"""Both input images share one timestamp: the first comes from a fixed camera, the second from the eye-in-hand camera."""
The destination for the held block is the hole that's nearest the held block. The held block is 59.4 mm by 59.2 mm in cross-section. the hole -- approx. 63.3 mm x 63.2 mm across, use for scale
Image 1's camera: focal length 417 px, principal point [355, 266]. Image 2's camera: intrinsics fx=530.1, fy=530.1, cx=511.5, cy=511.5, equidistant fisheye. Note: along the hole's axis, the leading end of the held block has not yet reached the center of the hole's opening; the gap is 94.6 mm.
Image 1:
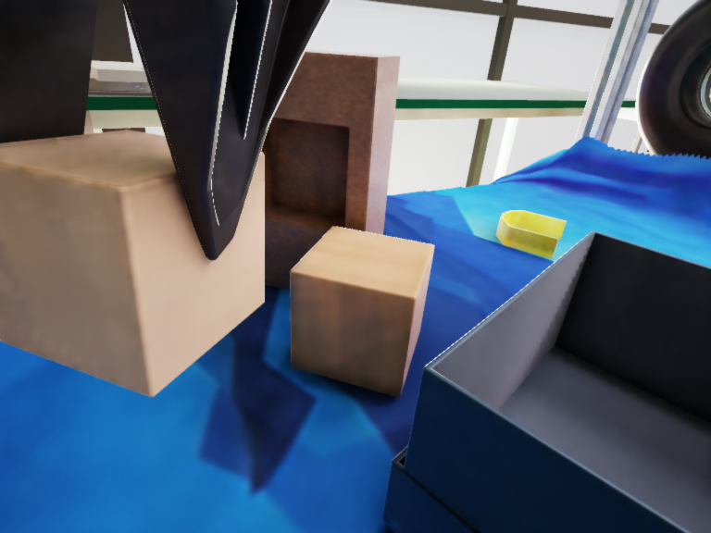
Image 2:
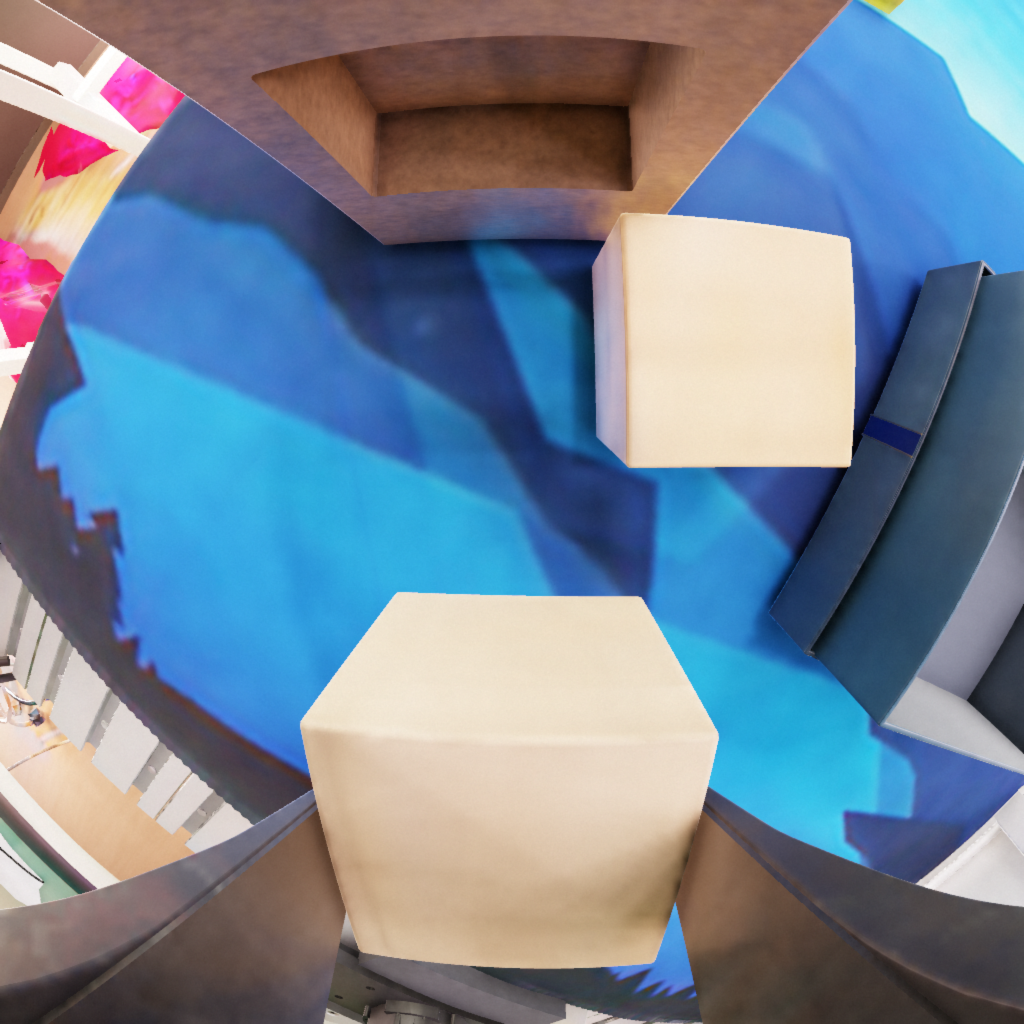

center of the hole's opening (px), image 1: [296, 176]
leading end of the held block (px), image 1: [198, 218]
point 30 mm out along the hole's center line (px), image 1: [271, 190]
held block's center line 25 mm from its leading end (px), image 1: [149, 238]
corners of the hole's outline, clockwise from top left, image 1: [246, 113], [349, 126], [344, 234], [253, 216]
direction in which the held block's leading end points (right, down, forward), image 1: [0.33, -0.37, 0.87]
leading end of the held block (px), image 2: [513, 647]
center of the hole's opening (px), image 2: [488, 132]
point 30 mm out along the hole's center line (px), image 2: [487, 283]
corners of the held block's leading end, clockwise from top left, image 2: [395, 590], [642, 595], [722, 733], [296, 721]
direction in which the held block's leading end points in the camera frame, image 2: [0.01, -0.98, -0.18]
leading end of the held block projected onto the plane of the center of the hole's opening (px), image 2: [515, 111]
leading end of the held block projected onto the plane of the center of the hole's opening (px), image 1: [304, 162]
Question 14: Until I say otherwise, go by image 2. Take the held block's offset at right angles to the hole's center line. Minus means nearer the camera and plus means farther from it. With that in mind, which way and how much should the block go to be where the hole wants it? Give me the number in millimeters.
+9.0 mm
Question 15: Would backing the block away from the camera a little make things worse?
No
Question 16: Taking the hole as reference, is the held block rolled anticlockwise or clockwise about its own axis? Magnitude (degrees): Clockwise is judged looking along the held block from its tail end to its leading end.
0 degrees
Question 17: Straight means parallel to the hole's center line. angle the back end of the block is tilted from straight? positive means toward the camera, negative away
+4°
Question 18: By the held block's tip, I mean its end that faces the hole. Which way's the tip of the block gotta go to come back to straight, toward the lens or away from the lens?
Toward
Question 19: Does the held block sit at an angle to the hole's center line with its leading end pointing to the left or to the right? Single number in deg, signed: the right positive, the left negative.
0
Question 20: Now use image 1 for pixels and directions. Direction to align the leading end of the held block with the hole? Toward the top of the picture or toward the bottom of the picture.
down
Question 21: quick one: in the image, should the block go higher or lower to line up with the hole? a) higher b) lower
b
